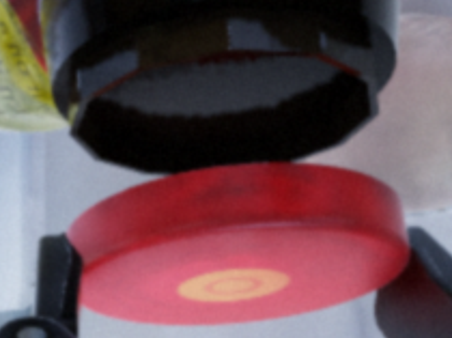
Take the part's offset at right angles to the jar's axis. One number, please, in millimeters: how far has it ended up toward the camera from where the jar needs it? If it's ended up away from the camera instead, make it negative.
-11.1 mm
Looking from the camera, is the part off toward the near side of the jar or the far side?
Far side
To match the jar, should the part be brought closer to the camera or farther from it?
Closer
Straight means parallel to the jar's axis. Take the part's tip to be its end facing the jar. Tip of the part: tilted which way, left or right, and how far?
2° to the left
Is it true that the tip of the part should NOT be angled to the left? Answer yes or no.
yes
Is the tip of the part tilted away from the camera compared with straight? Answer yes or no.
yes
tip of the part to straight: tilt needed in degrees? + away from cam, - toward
-4°
